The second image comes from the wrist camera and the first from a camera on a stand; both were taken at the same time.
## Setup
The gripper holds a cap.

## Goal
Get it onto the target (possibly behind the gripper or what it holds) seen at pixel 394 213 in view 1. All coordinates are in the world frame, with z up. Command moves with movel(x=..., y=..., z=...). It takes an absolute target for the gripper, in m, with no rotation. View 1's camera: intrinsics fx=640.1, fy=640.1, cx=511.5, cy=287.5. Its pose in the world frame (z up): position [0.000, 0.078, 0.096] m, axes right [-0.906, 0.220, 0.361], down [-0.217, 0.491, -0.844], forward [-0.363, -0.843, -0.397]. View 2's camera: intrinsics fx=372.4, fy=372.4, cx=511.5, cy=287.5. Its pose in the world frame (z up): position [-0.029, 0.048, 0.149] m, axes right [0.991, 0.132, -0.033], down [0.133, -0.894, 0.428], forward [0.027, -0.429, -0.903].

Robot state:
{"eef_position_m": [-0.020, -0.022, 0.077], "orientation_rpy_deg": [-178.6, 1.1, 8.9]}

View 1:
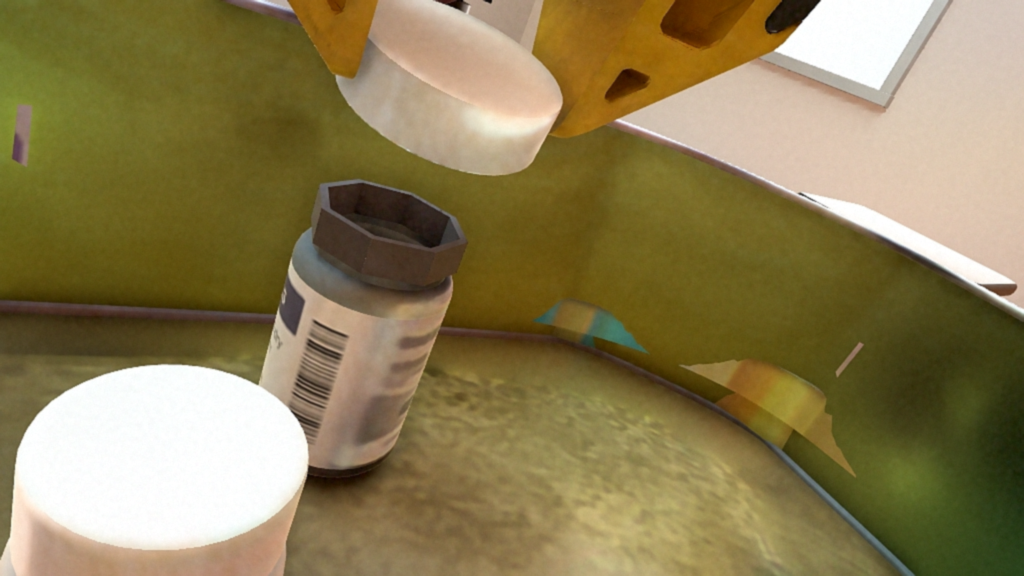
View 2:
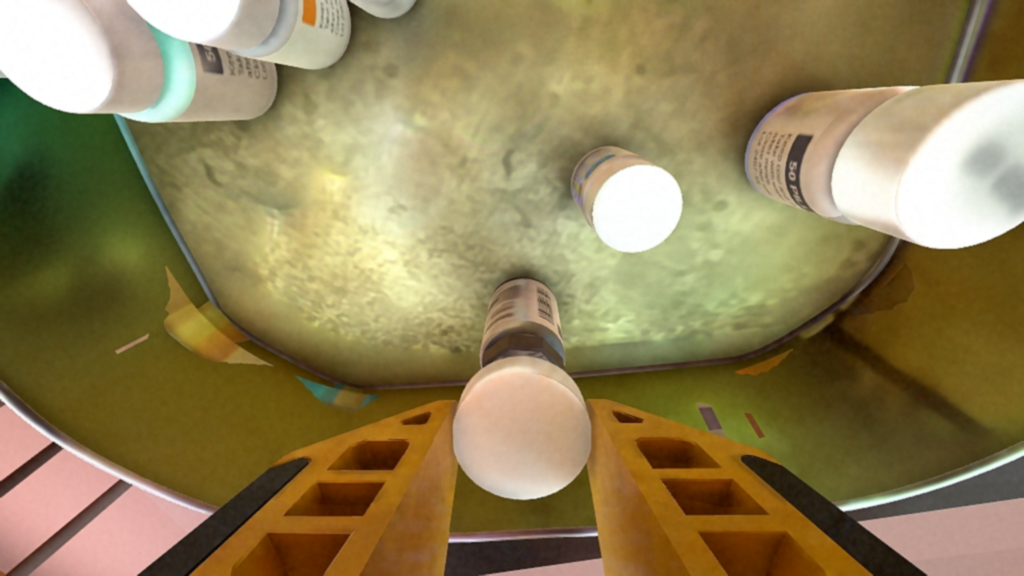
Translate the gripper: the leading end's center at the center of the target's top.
movel(x=-0.019, y=-0.028, z=0.056)
